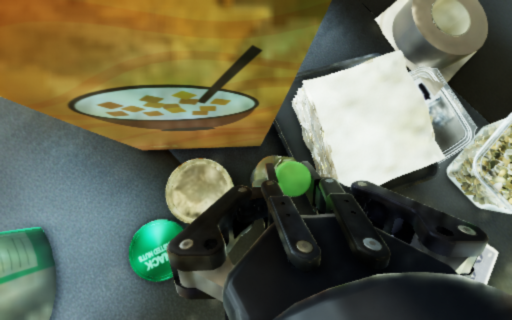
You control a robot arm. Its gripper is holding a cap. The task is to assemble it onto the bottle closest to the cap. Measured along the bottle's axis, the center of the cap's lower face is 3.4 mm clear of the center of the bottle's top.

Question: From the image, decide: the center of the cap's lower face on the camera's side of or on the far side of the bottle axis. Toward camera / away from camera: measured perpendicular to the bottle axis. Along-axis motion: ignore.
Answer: camera's side

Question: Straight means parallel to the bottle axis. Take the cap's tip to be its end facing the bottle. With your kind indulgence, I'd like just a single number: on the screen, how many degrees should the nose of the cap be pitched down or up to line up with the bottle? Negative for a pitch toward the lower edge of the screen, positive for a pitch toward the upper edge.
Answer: -9°

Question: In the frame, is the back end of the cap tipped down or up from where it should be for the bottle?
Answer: down

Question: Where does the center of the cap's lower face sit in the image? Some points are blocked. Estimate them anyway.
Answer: [289, 176]

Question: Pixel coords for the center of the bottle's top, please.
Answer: [289, 169]

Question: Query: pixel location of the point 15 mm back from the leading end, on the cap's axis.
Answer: [293, 179]

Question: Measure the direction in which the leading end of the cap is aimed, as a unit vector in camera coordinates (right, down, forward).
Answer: [-0.02, -0.04, 1.00]

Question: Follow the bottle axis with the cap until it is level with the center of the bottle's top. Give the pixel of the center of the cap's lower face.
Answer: [288, 177]

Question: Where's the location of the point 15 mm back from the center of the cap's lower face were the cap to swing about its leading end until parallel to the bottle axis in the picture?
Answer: [295, 175]
